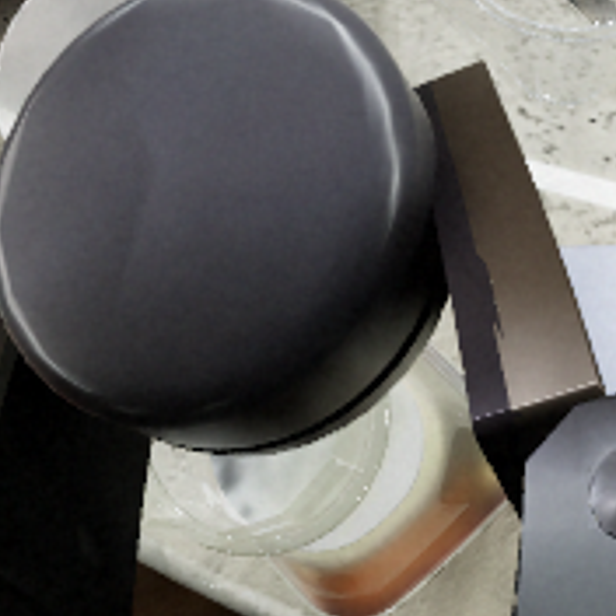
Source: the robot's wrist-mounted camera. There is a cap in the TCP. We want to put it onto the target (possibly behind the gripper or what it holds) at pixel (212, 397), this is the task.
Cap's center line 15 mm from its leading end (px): (164, 170)
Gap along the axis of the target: 22.1 mm
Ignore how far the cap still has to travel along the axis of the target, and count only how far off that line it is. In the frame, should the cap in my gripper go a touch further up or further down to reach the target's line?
down
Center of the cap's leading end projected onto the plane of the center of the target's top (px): (305, 299)
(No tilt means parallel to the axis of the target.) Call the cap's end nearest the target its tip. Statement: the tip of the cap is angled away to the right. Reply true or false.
true
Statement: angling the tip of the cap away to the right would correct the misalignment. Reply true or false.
false
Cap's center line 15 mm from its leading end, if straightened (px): (182, 165)
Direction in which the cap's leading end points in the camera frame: [0.42, 0.35, 0.83]
